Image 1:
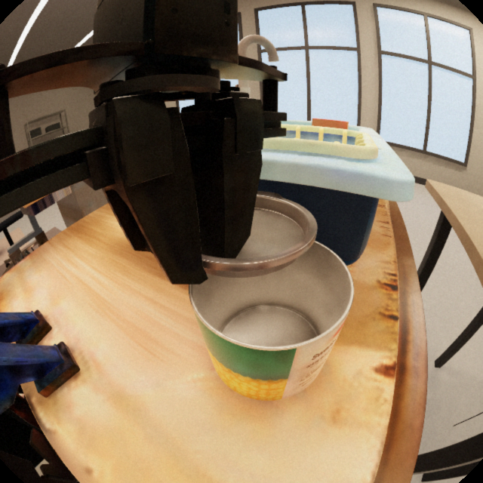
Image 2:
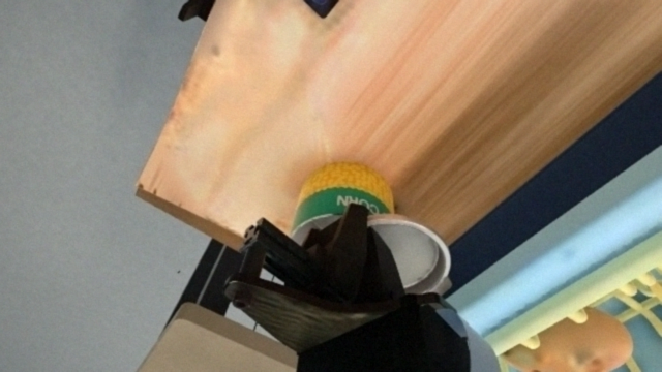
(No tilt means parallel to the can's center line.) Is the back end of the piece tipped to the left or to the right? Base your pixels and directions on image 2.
right
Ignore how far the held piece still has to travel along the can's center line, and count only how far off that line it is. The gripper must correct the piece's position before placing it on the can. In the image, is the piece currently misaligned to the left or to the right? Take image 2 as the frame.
To the right
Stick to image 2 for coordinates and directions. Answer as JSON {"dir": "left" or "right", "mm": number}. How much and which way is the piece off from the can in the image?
{"dir": "right", "mm": 22.8}
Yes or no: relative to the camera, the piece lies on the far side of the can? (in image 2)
No
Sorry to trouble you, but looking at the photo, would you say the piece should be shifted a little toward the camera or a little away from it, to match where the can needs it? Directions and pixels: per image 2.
away
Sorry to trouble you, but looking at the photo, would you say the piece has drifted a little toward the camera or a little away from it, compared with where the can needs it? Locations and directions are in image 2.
toward
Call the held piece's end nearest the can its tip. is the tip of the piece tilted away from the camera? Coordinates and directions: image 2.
no
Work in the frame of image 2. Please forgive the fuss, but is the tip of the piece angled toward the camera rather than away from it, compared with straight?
Yes
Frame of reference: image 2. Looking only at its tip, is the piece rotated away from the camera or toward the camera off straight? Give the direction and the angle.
Toward the camera, 3°
